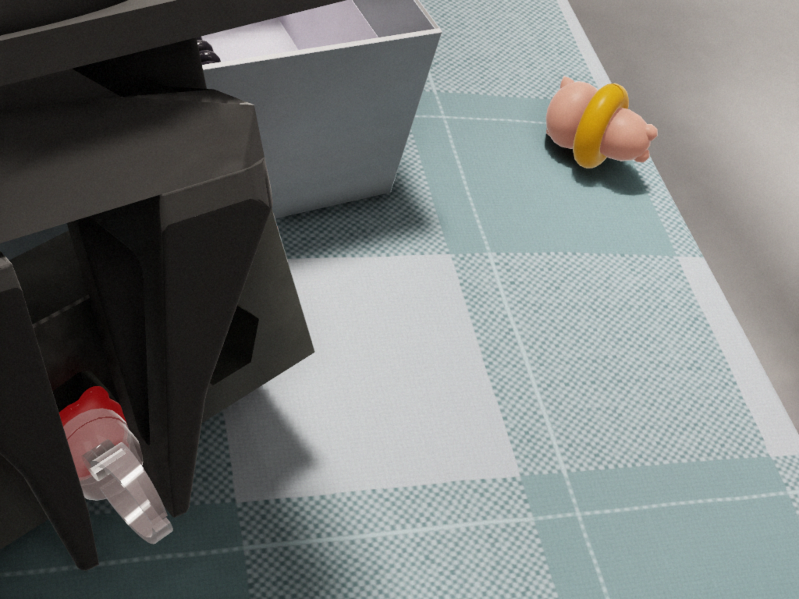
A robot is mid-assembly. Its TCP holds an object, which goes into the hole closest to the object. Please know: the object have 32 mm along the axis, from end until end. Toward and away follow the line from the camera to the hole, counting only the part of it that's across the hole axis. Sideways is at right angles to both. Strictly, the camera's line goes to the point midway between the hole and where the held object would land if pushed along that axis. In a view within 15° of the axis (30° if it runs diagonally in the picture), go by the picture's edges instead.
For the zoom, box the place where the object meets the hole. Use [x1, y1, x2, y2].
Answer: [0, 330, 250, 580]
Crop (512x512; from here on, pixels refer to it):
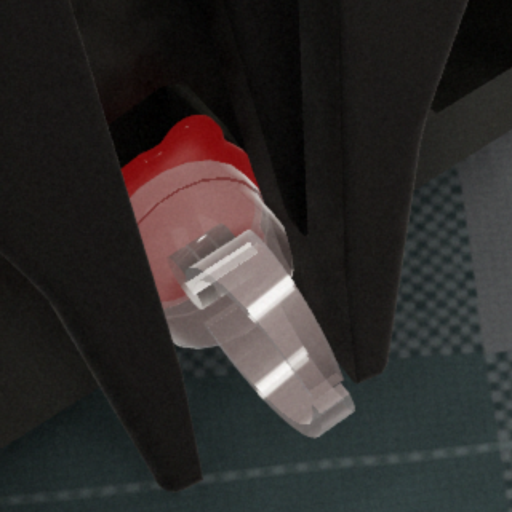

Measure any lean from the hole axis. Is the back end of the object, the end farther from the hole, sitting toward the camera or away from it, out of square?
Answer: Away from it

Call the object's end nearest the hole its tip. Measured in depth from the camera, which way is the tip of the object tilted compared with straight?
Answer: Toward the camera

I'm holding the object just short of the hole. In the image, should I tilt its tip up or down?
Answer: Down

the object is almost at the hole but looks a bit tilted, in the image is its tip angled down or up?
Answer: its tip is angled up.

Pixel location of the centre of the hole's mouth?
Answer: [151, 202]

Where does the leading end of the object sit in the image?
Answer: [162, 216]

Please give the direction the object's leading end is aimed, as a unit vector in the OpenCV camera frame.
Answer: [-0.66, -0.45, 0.61]

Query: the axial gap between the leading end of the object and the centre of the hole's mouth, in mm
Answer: 3 mm

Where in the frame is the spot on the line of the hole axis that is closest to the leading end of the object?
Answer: [164, 215]

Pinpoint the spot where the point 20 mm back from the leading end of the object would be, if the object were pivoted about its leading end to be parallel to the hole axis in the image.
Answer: [250, 301]

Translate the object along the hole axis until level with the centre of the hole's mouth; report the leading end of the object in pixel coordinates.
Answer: [148, 203]
